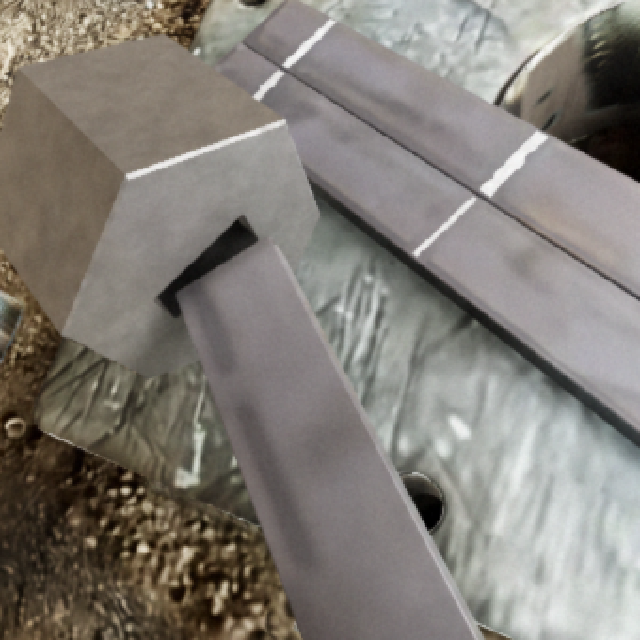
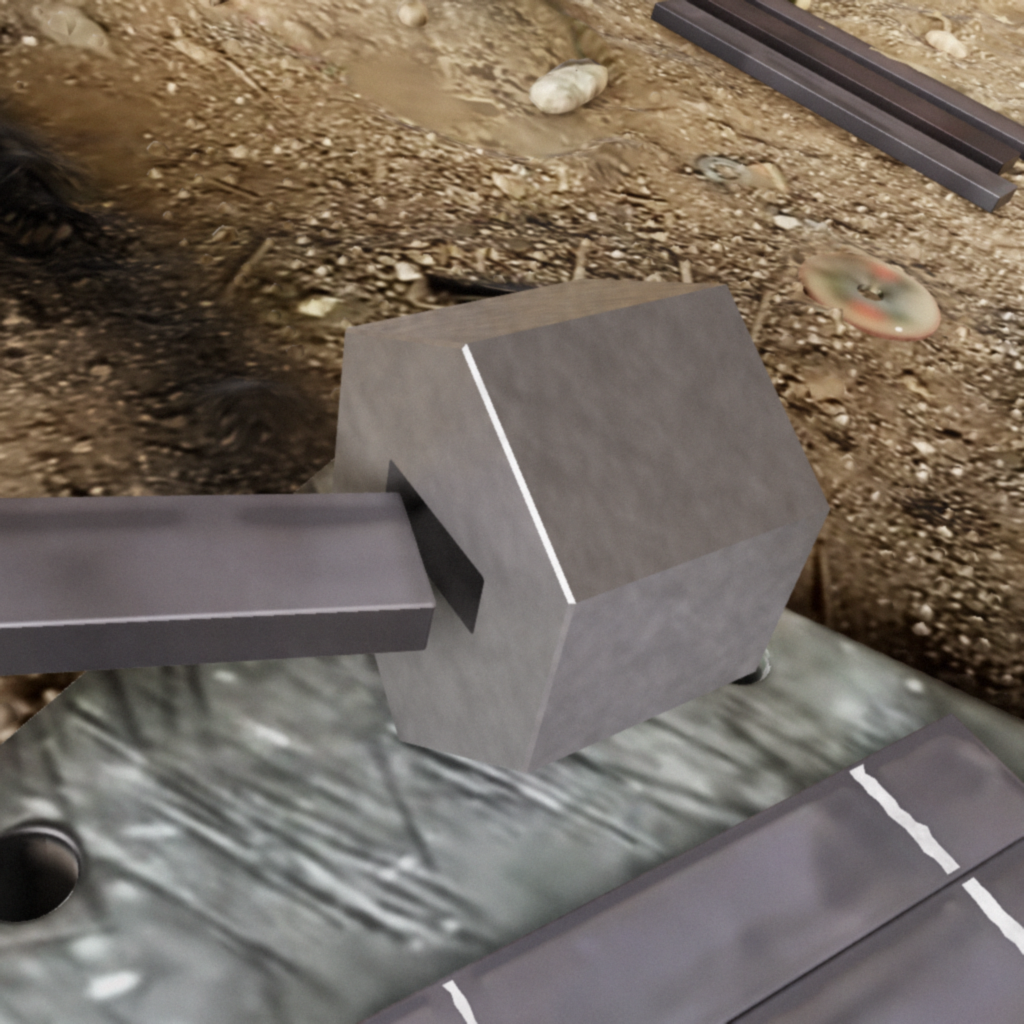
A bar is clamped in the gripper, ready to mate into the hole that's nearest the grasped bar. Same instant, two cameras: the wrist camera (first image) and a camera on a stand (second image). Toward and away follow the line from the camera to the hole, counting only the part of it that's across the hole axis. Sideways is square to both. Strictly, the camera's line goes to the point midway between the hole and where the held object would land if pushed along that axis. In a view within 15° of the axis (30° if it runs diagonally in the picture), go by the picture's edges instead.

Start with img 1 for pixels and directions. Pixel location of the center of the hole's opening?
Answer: (208, 268)
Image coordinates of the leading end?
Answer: (228, 272)
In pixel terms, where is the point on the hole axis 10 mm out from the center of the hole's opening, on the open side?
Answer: (234, 295)
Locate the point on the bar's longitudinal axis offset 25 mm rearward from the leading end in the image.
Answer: (270, 365)
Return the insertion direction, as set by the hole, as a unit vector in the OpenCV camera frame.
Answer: [-0.60, -0.65, 0.47]
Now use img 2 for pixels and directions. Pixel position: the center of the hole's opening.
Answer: (430, 544)
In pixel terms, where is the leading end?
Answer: (413, 568)
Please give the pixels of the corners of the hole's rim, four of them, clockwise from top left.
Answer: (389, 457), (484, 579), (472, 635), (382, 514)
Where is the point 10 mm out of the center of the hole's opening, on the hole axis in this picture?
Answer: (369, 564)
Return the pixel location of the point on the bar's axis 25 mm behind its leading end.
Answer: (235, 574)
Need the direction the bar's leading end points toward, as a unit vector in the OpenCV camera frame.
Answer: [0.94, -0.02, 0.33]
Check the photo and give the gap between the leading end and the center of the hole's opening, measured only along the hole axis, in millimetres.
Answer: 4.2 mm
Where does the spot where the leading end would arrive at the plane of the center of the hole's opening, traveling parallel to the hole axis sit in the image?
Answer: (439, 560)
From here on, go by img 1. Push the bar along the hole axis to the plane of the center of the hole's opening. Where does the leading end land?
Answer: (217, 261)
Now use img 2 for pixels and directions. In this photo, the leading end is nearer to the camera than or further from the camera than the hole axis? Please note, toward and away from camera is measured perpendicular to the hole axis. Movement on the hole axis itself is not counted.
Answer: nearer
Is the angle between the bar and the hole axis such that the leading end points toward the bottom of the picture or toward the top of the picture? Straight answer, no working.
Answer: down
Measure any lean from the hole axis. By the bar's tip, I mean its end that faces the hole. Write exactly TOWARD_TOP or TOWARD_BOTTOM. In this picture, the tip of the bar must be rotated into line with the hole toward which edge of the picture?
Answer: TOWARD_TOP
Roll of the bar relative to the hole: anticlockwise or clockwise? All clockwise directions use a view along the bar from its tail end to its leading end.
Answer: anticlockwise
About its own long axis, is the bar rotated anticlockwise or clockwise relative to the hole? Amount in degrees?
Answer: anticlockwise, 3°
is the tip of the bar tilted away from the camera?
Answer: no
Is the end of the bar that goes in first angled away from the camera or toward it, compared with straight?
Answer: toward
